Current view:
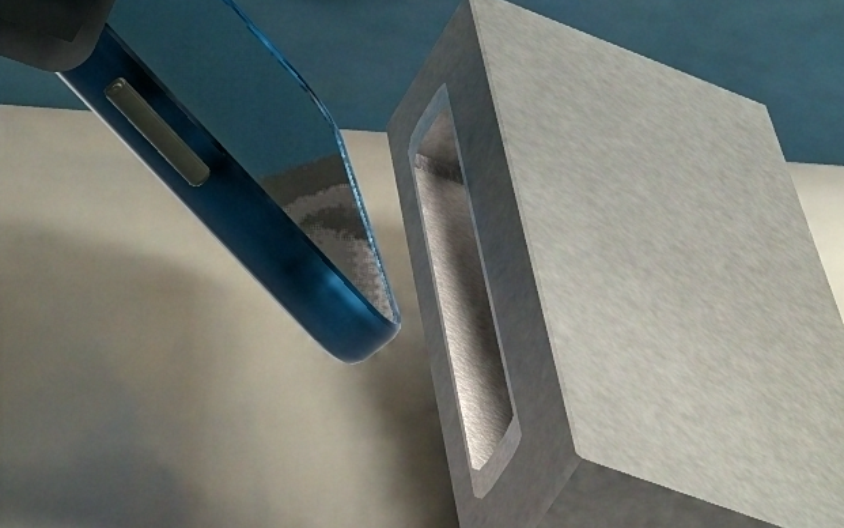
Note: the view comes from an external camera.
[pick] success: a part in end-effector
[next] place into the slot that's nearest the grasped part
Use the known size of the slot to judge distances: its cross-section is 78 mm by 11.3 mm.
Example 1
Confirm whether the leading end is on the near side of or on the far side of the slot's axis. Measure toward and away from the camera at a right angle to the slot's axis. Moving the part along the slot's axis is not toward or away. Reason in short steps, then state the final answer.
Leading end at [350, 244], slot at [459, 279]
Gap along the axis ≈ 15.9 mm
Pushed straight in, it lands at [447, 280]
Its miss has a component of 10.9 px to the far side
Scale that way ≈ 2.52 px/mm
Offset = 10.9 / 2.52 = 4.3 mm
Answer: Far side

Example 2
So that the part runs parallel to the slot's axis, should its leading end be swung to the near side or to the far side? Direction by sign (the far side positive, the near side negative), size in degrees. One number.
-9

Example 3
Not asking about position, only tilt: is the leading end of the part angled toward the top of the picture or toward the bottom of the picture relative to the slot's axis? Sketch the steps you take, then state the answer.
Leading end at [350, 244]
30 mm back along its center line: [218, 103]
If it were straight, that would be at [160, 175]
The difference has a component of 87.6 px toward the top of the picture
At about 7.16 px/mm, that's 87.6 / 7.16 = 12.2 mm
Its back end leans asin(12.2 / 30) = 24° that way, so its leading end points toward the bottom of the picture
Answer: Down

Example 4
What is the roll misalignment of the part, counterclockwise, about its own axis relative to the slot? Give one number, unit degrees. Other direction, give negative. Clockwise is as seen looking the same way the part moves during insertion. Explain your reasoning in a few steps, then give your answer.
Across its leading end, its midline runs from [326, 263] to [374, 226]
Matched to the slot, that would run from [326, 261] to [375, 228]
So it's rolled about 8° counterclockwise
Answer: 8

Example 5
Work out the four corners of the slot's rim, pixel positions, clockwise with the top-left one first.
[446, 101], [514, 419], [474, 480], [412, 157]

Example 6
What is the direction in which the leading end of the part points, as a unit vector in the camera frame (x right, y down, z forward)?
[0.59, 0.66, 0.47]

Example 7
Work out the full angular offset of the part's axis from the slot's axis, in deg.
26°
